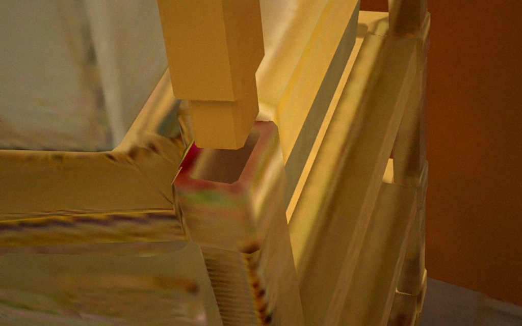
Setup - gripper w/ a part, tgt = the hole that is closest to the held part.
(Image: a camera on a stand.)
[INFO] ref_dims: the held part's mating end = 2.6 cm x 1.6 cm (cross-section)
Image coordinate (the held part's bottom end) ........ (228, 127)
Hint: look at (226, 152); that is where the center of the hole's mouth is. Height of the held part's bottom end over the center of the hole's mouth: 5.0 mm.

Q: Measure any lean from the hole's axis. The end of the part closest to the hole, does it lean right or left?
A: It leans left.
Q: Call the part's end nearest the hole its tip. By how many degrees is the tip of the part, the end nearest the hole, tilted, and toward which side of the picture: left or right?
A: 4° to the left
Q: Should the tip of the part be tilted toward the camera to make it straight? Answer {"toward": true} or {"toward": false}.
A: {"toward": false}
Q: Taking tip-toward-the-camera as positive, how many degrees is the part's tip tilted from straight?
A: 9 degrees
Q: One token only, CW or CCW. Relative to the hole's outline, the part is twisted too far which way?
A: CCW
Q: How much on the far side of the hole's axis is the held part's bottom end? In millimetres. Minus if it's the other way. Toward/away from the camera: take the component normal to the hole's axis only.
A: 6
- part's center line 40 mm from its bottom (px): (212, 13)
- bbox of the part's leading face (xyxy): [193, 107, 260, 149]
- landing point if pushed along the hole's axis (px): (230, 138)
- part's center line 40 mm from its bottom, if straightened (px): (205, 24)
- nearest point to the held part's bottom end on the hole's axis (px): (223, 141)
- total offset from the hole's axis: 7 mm
